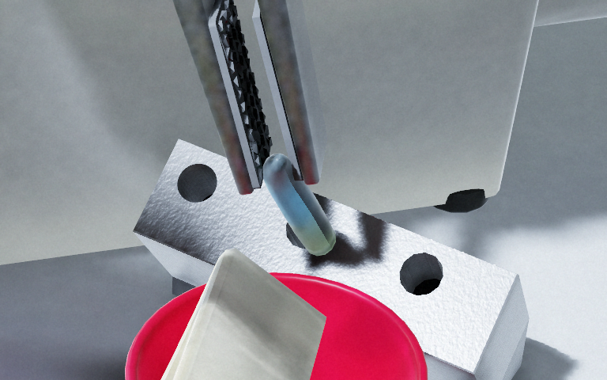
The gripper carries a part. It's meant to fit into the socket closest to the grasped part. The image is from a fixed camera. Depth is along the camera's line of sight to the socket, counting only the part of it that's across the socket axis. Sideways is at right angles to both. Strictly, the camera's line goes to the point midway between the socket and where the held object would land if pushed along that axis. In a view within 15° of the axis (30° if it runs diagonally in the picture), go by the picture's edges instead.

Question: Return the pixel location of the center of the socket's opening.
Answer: (307, 227)
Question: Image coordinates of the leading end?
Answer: (320, 240)
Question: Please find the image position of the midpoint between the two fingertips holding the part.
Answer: (283, 164)
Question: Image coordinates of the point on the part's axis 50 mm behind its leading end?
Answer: (282, 179)
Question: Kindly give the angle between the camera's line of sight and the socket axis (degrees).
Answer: 20 deg
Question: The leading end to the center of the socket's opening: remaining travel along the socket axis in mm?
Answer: 1.5 mm
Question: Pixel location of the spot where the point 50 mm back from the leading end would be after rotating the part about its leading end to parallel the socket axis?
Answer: (289, 187)
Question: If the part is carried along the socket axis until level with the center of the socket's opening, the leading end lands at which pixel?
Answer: (321, 242)
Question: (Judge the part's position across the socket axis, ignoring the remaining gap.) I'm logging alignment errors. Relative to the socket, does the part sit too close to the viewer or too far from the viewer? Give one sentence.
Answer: It sits too close to the viewer.
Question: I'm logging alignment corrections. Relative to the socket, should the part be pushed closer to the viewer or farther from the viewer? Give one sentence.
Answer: It should be pushed farther from the viewer.
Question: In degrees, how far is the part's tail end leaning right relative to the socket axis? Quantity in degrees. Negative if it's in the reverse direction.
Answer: -1
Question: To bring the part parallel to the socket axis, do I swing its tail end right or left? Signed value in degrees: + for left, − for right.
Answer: -1
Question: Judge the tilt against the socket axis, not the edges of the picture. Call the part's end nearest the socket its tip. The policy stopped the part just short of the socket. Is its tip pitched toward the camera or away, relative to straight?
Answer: Its tip is pitched toward the camera.
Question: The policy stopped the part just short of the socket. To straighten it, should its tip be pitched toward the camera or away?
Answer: Its tip should be pitched away from the camera.
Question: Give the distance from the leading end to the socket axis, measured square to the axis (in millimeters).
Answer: 6.3 mm
